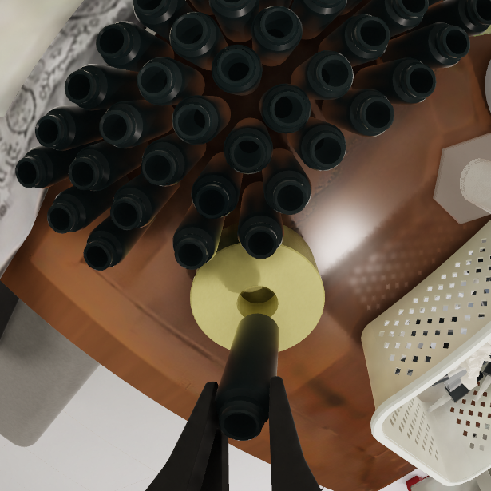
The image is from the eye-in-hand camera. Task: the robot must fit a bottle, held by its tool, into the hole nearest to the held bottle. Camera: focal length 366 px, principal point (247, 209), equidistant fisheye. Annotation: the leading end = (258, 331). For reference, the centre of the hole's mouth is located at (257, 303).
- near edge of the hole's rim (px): (257, 285)
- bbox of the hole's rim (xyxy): [236, 285, 278, 320]
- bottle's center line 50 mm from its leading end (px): (245, 399)
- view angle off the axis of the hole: 32°
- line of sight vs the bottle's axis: 27°
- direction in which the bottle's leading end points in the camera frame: [0.11, -0.13, 0.99]
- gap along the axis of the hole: 26.7 mm
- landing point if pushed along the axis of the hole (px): (257, 300)
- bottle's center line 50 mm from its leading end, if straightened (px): (258, 418)
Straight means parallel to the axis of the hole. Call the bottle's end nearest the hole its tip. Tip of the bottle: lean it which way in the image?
Left
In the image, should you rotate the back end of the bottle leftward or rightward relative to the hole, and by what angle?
Rightward, 5°
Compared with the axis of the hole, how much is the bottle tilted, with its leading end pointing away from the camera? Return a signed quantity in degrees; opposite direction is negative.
+10
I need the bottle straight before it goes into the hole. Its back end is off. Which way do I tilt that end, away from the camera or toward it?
Away from the camera.
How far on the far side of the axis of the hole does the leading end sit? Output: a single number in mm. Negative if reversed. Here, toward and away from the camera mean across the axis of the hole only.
-2.0
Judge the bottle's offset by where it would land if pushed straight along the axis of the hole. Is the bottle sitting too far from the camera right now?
No
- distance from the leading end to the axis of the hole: 2.0 mm
